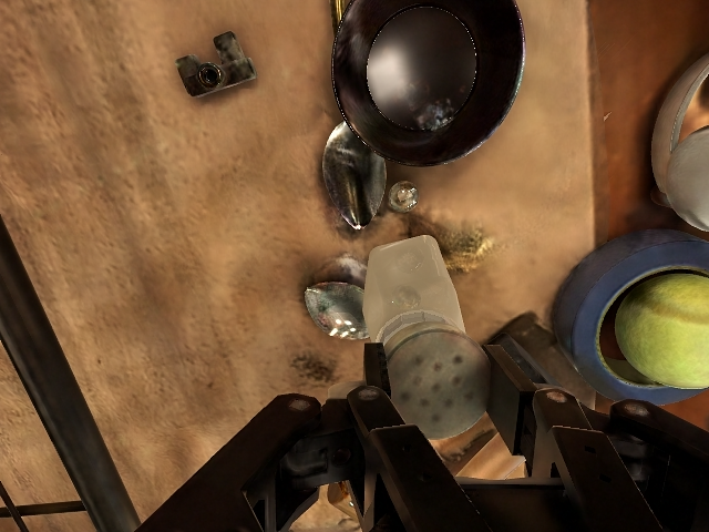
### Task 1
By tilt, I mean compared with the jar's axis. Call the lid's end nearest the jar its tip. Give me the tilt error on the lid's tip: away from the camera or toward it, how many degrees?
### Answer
Away from the camera, 15°
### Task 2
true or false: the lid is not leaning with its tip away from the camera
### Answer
false
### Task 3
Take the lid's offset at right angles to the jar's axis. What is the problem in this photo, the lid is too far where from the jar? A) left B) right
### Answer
B
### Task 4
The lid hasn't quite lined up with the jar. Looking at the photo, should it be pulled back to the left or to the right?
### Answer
It should be pulled back to the left.
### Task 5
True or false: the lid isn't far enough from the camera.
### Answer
True
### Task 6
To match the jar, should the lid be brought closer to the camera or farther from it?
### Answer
Farther
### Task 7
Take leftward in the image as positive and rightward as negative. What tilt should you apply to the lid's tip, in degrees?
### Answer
-7°
